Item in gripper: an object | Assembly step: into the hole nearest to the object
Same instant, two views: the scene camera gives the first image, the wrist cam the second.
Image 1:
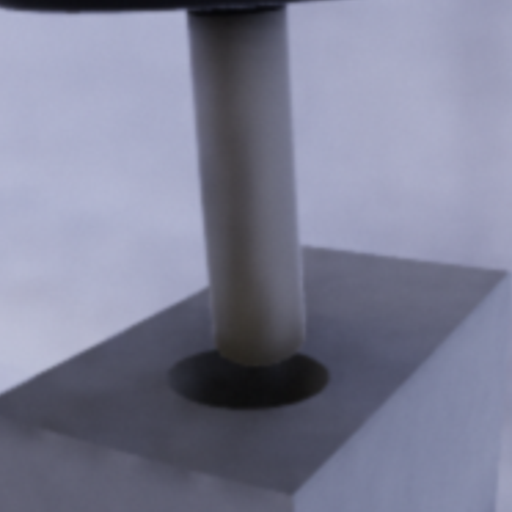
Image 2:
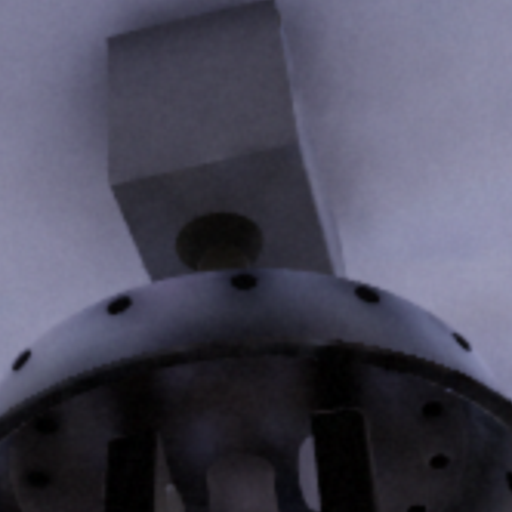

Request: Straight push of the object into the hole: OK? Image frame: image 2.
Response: Not yet. Tilt the object's rear end 6° farther from the camera, pivoting on its leading end. Shift the object 0.0021 m closer to the camera. Then slide it straight in.
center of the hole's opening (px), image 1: [247, 376]
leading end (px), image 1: [260, 352]
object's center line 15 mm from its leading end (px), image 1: [248, 183]
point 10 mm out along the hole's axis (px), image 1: [246, 261]
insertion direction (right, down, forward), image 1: [-0.01, 0.98, 0.18]
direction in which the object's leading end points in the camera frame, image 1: [0.05, 0.96, 0.27]
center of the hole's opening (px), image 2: [219, 244]
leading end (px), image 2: [222, 260]
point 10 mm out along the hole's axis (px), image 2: [223, 292]
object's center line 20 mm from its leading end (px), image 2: [230, 350]
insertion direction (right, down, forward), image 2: [-0.03, -0.74, 0.67]
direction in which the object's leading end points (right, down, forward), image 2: [-0.01, -0.66, 0.75]
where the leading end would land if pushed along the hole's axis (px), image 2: [222, 253]
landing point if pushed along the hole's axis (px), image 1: [260, 368]
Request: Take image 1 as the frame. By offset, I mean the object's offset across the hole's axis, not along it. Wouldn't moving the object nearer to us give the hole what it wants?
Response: Yes
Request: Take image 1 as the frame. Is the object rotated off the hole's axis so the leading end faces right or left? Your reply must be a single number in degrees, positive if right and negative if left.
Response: +4
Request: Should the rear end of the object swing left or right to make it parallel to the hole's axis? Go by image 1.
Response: right
